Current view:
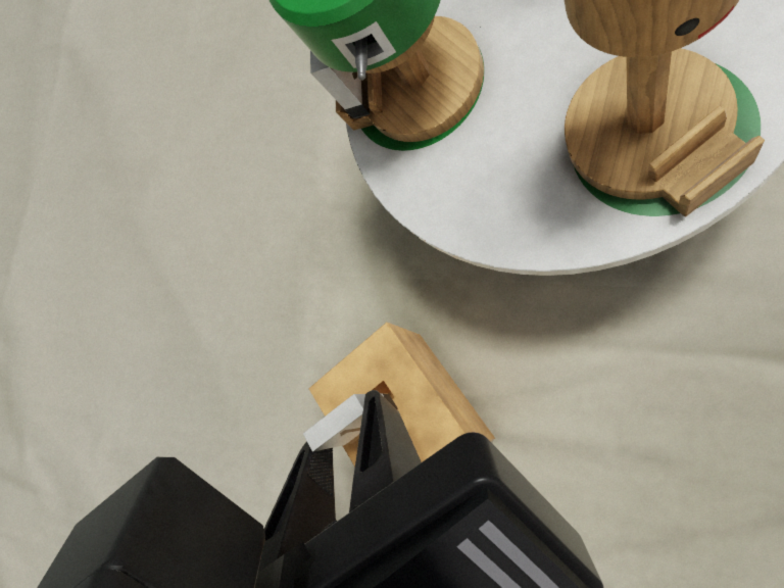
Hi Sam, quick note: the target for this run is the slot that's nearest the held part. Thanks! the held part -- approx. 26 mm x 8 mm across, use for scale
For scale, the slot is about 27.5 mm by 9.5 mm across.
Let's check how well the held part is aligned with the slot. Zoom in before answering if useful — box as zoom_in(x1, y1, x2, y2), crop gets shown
zoom_in(330, 320, 500, 490)
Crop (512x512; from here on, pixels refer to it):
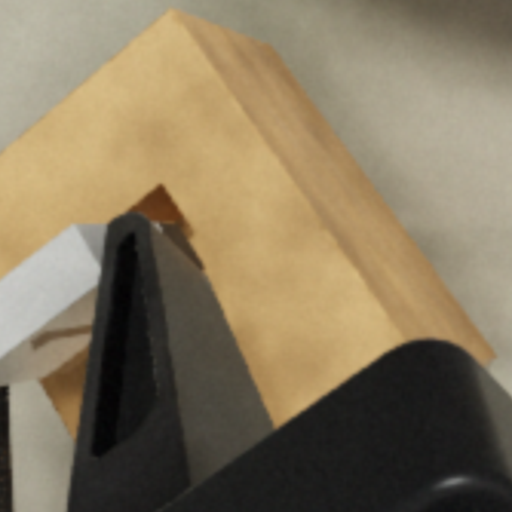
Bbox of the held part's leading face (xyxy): [45, 222, 210, 371]
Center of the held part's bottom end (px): [126, 297]
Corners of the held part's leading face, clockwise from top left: [45, 324], [181, 222], [210, 268], [72, 371]
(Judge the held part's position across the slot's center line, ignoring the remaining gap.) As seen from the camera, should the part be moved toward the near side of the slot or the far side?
far
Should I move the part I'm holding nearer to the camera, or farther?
I should move it farther.
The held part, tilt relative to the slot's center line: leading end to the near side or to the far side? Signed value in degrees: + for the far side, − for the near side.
1.3
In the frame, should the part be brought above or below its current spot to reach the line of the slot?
Above
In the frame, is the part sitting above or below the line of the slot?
Below
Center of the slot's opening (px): [110, 263]
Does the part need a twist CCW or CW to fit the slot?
It needs a 2.2° twist CCW.
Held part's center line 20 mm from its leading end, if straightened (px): [61, 298]
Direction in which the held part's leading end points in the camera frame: [0.37, 0.16, 0.91]
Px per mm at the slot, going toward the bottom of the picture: 6.8
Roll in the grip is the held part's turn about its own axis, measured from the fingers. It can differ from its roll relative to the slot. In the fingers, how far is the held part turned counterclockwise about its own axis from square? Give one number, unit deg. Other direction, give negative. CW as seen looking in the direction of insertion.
0.5
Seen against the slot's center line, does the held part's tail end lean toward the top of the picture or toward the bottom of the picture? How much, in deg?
2.3 degrees down
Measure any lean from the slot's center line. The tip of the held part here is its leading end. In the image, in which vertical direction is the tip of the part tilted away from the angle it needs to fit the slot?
Up
